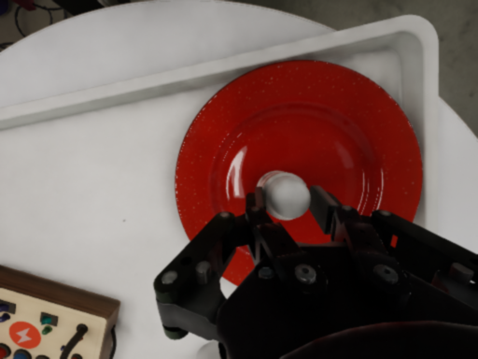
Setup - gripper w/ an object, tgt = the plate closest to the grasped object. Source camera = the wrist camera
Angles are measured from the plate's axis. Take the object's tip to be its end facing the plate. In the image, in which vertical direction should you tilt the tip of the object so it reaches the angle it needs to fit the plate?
Up

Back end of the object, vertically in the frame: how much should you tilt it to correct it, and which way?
11°, down
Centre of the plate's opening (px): [292, 187]
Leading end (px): [277, 192]
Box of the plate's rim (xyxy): [199, 89, 389, 270]
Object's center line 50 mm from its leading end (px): [286, 196]
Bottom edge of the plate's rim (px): [288, 271]
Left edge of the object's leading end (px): [255, 191]
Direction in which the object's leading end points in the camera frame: [0.04, -0.01, 1.00]
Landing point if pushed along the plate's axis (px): [276, 190]
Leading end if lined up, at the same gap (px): [294, 189]
